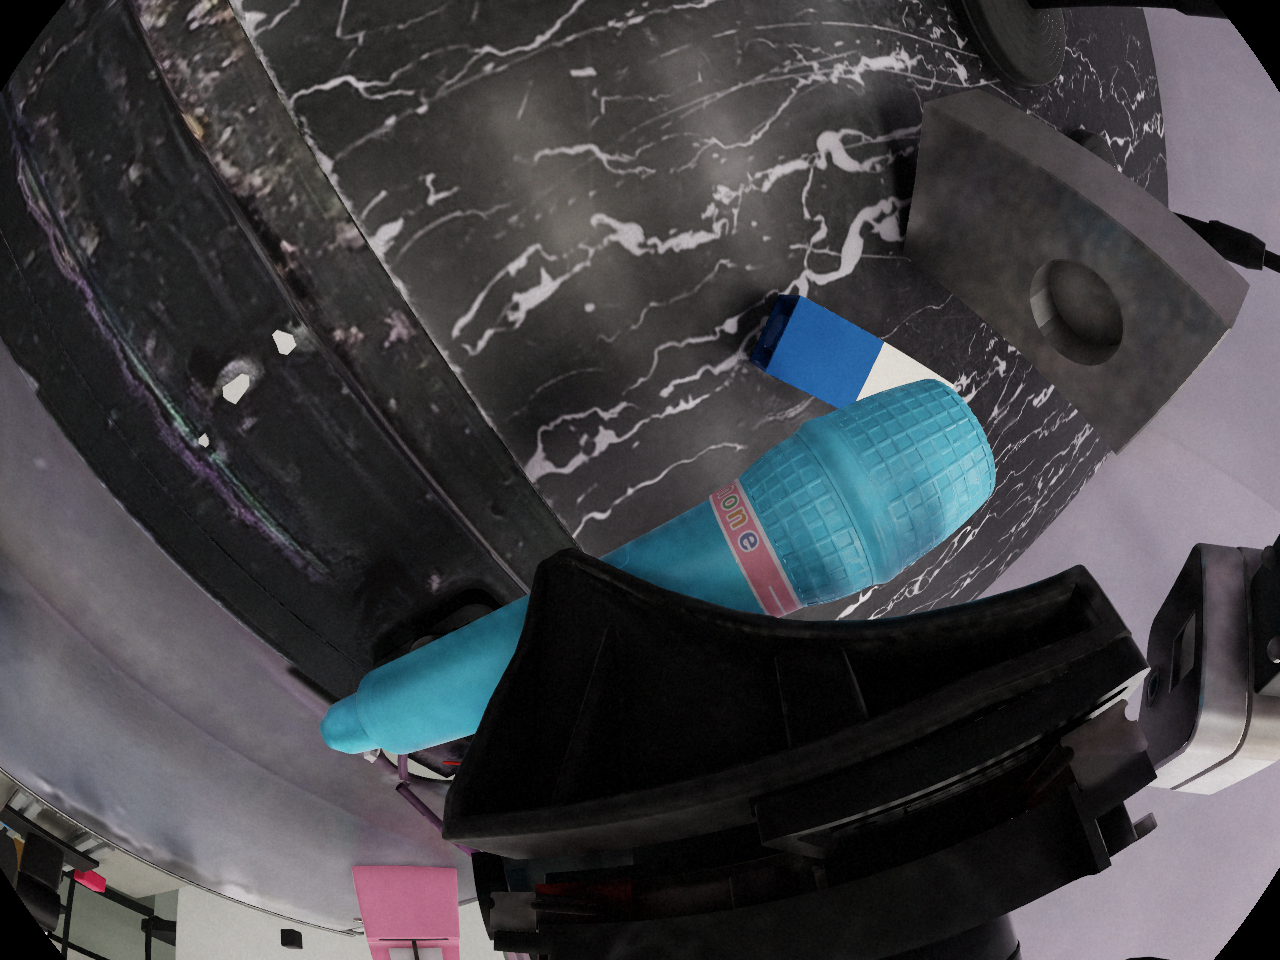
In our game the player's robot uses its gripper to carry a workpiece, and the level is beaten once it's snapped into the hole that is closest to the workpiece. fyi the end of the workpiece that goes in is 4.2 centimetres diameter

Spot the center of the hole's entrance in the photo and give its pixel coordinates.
(1074, 313)
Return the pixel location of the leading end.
(961, 435)
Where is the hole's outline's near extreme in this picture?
(1106, 282)
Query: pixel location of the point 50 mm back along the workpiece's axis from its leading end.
(802, 525)
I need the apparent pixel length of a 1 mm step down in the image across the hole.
2.6
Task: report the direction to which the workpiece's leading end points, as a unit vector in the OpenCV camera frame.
[0.87, -0.47, -0.18]
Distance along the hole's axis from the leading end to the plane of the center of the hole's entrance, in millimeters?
93.1 mm
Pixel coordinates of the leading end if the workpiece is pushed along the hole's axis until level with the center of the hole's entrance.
(1103, 305)
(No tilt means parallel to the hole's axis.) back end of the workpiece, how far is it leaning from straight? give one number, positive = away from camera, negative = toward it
+11.3°
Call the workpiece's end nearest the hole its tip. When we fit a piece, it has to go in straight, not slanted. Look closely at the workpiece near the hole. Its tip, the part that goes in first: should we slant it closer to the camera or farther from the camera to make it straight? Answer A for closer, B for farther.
B
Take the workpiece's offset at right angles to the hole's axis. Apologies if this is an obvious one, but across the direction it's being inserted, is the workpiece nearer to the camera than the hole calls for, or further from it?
nearer
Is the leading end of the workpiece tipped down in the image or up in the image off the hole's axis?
down
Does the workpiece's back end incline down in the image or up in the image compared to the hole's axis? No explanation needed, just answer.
up
